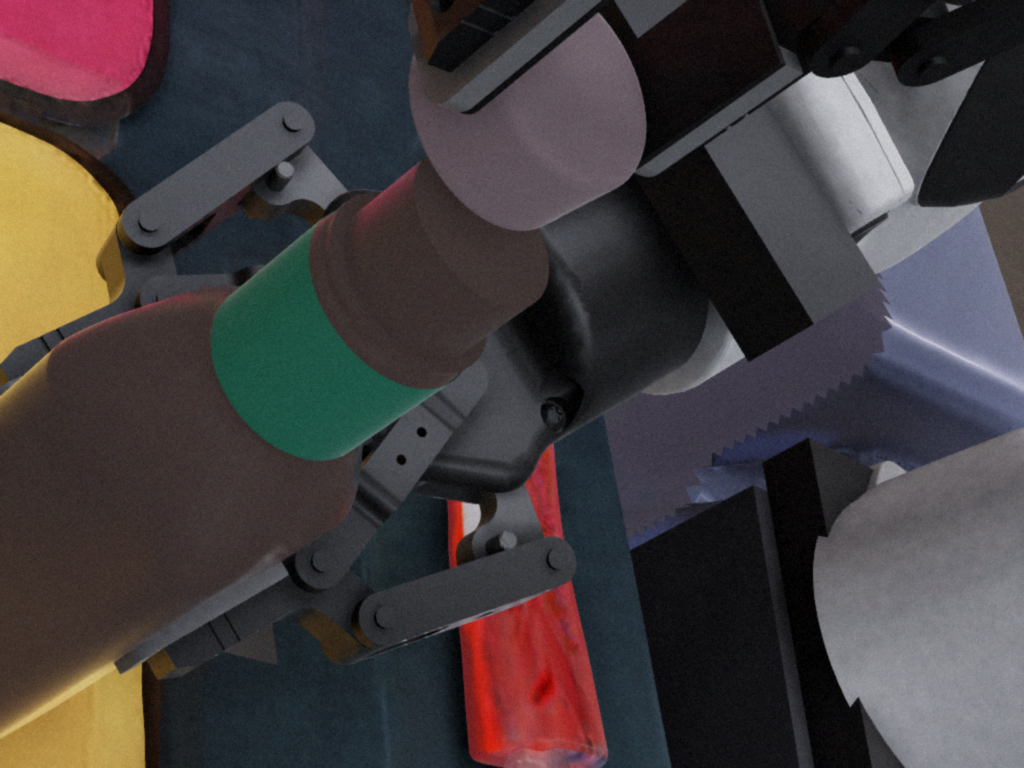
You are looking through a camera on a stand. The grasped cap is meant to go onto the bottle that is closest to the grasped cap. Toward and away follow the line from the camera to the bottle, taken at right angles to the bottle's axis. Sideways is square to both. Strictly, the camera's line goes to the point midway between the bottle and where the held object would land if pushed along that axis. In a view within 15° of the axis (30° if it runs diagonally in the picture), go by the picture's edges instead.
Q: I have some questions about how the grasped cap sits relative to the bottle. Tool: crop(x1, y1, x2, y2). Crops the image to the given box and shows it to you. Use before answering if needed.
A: crop(220, 0, 650, 430)
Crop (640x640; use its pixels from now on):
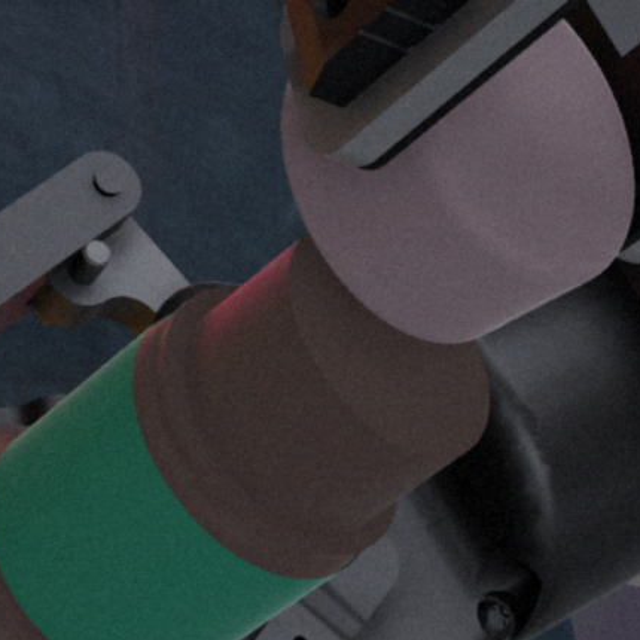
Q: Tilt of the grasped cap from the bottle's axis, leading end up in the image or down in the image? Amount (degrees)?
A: 8° up
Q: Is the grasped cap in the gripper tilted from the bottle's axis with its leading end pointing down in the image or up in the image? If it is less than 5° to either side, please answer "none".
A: Up
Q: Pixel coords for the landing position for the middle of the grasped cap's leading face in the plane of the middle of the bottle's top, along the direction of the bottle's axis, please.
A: (365, 219)
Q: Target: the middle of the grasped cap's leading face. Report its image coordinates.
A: (404, 188)
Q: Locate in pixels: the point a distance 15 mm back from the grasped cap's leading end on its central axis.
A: (494, 137)
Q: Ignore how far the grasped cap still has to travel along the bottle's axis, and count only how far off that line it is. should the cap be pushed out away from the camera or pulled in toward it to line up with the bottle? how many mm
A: pulled in toward the camera, 11 mm
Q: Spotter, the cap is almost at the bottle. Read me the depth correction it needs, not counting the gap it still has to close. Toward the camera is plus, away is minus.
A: +11 mm
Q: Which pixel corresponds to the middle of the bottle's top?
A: (393, 338)
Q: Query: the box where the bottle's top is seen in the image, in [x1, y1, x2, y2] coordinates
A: [291, 223, 492, 456]
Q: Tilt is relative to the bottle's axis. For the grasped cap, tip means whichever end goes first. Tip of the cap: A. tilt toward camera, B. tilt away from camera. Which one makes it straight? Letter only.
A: A
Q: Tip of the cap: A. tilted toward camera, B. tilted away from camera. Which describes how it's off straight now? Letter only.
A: B
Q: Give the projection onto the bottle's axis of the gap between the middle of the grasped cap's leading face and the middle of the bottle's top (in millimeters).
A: 7
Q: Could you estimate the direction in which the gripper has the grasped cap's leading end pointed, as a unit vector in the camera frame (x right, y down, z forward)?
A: [-0.70, 0.28, 0.66]
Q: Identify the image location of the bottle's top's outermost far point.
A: (449, 291)
